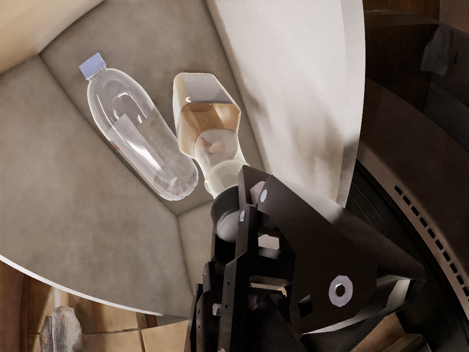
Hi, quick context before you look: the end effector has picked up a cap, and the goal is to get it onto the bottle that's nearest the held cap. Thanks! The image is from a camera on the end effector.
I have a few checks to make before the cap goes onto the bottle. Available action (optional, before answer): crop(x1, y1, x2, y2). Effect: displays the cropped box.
crop(180, 160, 290, 270)
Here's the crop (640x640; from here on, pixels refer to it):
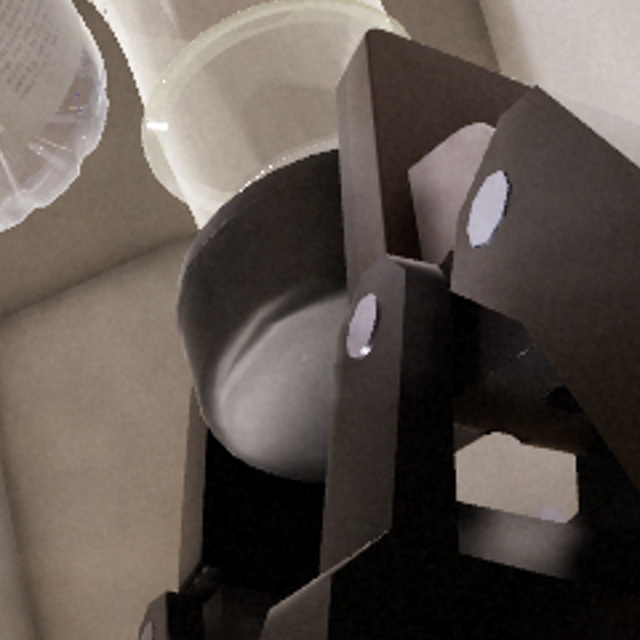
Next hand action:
Swing the cap's tail end 4° right and 6° away from the camera, pivoting on its leading end. Move the cap 8 mm away from the camera. Then slide it straight on.
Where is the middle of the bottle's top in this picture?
(331, 222)
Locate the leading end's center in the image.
(351, 274)
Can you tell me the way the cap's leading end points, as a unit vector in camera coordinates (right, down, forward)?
[-0.20, -0.62, 0.76]
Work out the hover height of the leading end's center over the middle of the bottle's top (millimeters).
14 mm
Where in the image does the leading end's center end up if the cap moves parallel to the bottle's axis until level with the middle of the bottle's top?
(315, 184)
